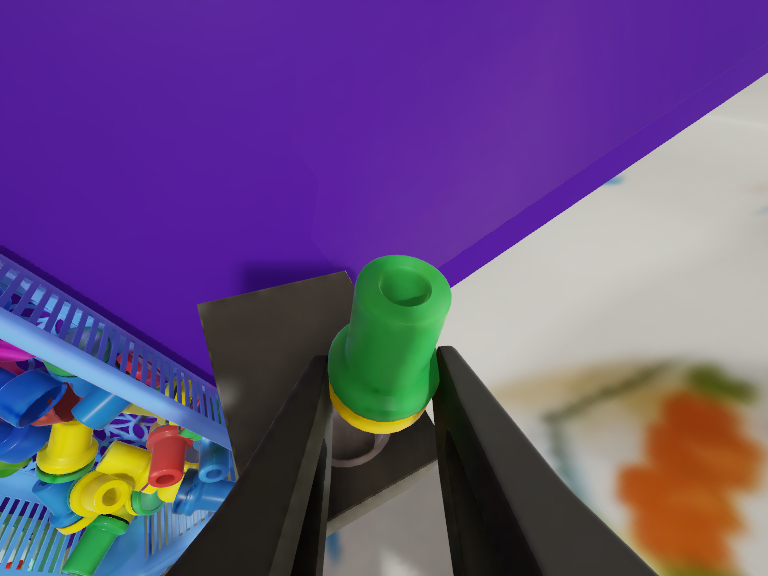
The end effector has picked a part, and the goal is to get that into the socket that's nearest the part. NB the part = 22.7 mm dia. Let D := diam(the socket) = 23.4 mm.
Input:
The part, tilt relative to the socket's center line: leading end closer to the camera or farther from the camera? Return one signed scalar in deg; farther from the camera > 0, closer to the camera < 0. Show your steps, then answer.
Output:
If it were straight, the part would be seen about 28° from end-on
It's seen about 29° from end-on
Its tail end leans 29 - 28 = 1° farther from the camera, so its leading end points closer to the camera
=> -1
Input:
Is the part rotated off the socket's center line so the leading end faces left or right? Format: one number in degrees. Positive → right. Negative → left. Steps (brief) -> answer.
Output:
Leading end at [379, 382]
30 mm back along its center line: [403, 291]
If it were straight, that would be at [417, 296]
The difference has a component of 14.7 px left
At about 6.37 px/mm, that's 14.7 / 6.37 = 2.3 mm
Its tail end leans asin(2.3 / 30) = 4° that way, so its leading end points right
=> 4
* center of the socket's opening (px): [344, 412]
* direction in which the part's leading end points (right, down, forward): [-0.14, 0.68, 0.72]
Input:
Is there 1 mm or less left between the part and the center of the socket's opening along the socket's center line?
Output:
no
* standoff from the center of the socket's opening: 21.8 mm
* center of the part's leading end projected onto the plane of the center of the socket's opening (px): [363, 419]
